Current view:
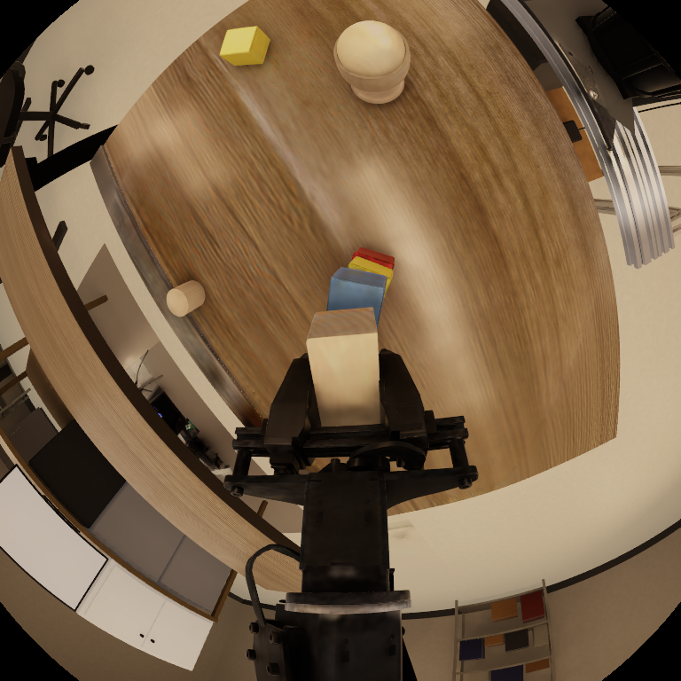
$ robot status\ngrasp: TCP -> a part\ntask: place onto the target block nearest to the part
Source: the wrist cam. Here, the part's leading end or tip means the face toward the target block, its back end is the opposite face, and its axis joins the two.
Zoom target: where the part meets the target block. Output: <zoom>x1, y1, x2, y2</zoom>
<zoom>230, 190, 470, 430</zoom>
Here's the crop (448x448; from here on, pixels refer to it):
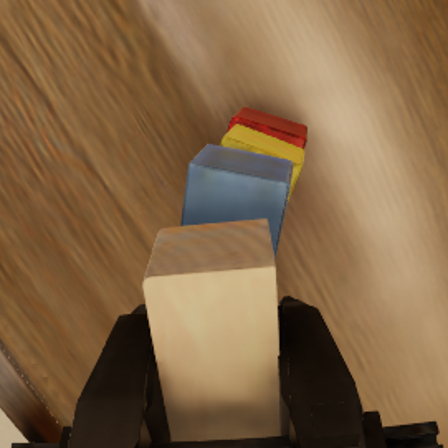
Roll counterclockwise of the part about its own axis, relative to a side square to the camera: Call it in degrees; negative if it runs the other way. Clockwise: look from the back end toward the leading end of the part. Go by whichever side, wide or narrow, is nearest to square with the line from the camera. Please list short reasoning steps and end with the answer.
Across its leading end, its midline runs from (170, 324) to (273, 318)
Square to the camera, that would run from (170, 319) to (273, 323)
So it's rolled about 7° counterclockwise
=> 7
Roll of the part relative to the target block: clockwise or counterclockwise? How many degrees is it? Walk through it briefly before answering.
Across its leading end, its midline runs from (170, 324) to (273, 318)
Matched to the target block, that would run from (170, 314) to (272, 328)
So it's rolled about 14° counterclockwise
=> counterclockwise, 14 degrees
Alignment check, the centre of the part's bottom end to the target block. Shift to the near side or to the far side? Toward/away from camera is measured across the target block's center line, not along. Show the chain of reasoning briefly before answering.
Leading end at (221, 321), target block at (223, 266)
Gap along the axis ≈ 17.3 mm
Pushed straight on, it lands at (230, 294)
Its miss has a component of 23.7 px to the far side
Scale that way ≈ 2.87 px/mm
Offset = 23.7 / 2.87 = 8.3 mm
=> near side
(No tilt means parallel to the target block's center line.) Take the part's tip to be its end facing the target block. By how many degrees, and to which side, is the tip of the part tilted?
8° to the left
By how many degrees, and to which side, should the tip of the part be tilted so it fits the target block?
8° to the right
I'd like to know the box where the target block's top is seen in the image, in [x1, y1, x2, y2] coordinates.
[164, 162, 292, 357]
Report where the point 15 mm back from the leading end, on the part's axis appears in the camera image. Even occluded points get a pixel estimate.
(220, 351)
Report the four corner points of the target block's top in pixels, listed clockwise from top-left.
(187, 162), (292, 182), (254, 357), (164, 338)
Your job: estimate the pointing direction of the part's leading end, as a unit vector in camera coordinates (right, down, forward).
[0.05, -0.45, 0.89]
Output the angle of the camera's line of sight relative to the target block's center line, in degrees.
26 degrees
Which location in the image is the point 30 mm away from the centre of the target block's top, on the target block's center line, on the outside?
(205, 313)
